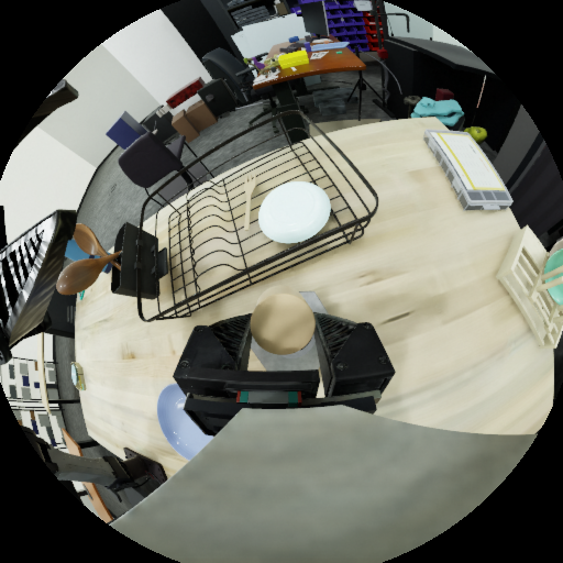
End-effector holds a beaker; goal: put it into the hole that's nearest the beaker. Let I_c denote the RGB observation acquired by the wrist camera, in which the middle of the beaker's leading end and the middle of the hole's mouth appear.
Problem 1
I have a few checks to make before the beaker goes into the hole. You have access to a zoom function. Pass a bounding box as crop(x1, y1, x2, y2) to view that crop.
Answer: crop(190, 170, 390, 370)
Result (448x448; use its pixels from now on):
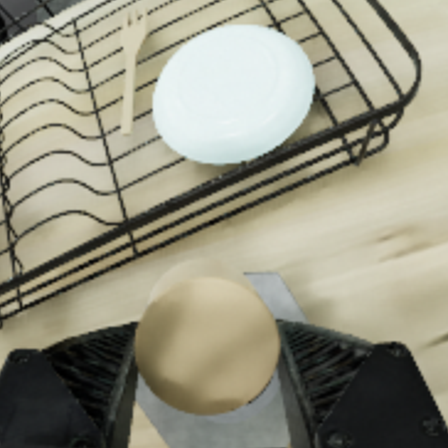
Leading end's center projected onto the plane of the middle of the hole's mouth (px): (203, 311)
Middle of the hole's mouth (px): (227, 370)
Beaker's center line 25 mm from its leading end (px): (205, 327)

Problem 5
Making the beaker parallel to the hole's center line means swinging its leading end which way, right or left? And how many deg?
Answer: 0.6° right

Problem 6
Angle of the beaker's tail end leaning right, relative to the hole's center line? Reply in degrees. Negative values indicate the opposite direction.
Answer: 0.6
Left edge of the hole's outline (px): (171, 370)
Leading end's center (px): (203, 314)

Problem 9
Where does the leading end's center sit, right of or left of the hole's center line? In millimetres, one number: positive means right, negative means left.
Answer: -13.4

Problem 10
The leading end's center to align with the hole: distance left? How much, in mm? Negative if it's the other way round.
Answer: -13.4

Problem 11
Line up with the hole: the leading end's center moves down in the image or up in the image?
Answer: Down

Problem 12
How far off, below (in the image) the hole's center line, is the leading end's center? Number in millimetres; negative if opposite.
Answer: -32.5

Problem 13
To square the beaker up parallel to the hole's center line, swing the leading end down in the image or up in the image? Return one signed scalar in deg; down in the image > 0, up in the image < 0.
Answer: 8.5

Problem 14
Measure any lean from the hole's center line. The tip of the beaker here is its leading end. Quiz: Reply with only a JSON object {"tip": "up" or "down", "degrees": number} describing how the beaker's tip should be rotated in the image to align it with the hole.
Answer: {"tip": "down", "degrees": 8.5}
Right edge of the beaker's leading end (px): (259, 313)
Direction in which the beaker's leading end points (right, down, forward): [-0.03, -0.11, 0.99]

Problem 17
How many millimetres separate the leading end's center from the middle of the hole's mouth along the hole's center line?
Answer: Hard to tell from nearly end-on: about 0 to 19 mm. A side view would settle it.
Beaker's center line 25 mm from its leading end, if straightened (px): (204, 320)
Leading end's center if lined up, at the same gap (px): (229, 376)
